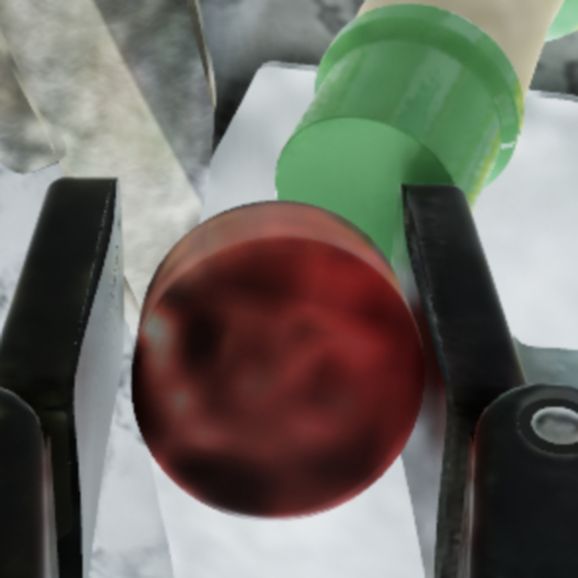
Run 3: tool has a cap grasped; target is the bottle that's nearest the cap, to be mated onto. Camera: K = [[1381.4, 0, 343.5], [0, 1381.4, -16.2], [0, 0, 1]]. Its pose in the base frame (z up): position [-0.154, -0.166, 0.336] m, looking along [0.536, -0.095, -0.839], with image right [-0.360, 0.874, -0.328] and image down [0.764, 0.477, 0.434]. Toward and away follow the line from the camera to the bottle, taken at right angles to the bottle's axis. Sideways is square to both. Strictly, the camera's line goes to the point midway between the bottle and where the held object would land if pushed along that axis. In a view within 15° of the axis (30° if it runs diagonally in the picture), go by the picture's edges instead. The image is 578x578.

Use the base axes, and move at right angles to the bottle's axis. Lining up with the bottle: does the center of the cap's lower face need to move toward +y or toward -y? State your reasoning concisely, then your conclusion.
Move to the right ≈ 1.7 mm, along [0.02, 1.00, 0.00]
Move away from the viewer ≈ 2.6 mm, along [1.00, -0.02, 0.00]
y: 1.7 × 1.0 + 2.6 × -0.02 = 1.6 mm
=> +y
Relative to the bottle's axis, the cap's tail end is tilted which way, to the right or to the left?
right
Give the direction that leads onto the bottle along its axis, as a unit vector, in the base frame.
[0.00, 0.00, -1.00]
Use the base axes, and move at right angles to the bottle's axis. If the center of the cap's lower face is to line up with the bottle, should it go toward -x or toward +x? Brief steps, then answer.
Move to the right ≈ 1.7 mm, along [0.02, 1.00, 0.00]
Move away from the viewer ≈ 2.6 mm, along [1.00, -0.02, 0.00]
x: 1.7 × 0.02 + 2.6 × 1.0 = 2.6 mm
=> +x
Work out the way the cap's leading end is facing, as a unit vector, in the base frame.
[0.48, -0.24, -0.84]
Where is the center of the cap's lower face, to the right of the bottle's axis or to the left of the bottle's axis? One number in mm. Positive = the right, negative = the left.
-1.7
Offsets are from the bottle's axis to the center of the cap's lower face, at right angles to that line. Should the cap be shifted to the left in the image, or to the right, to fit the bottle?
It should be shifted to the right.
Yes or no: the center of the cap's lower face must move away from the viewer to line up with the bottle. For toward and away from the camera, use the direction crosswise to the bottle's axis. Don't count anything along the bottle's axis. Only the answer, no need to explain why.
yes
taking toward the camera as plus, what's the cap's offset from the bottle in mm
+2.6 mm
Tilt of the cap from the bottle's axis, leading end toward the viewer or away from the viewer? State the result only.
away
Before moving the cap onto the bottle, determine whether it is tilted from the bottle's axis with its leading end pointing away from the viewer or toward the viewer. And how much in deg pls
30° away
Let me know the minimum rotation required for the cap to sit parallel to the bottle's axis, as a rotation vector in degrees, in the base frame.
[15, 29, 0]
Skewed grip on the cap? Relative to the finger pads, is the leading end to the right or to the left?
left
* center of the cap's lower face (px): [274, 330]
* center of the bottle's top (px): [366, 202]
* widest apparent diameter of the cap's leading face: 270 px
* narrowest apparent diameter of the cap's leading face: 256 px
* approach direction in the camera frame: [0.33, -0.43, 0.84]
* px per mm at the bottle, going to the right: 9.4
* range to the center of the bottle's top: 15.0 cm
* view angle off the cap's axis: 21°
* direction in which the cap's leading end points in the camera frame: [-0.11, -0.12, 0.99]
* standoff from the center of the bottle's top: 25.1 mm
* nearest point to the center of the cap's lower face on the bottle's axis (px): [280, 357]
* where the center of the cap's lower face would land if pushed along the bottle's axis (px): [361, 177]
